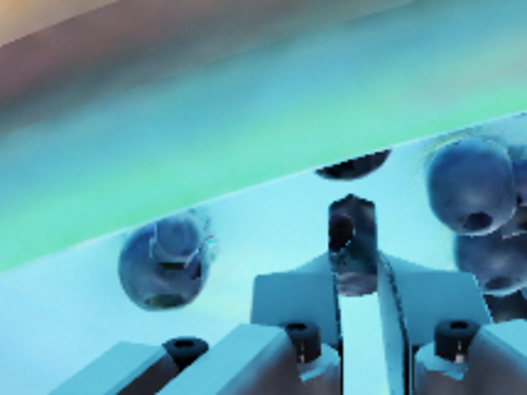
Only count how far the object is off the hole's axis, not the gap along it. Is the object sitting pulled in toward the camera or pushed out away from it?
Pushed out away from the camera, 5.2 mm.
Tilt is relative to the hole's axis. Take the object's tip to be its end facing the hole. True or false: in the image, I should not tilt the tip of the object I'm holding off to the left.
False
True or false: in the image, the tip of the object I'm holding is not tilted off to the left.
True
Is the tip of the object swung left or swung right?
It's swung right.
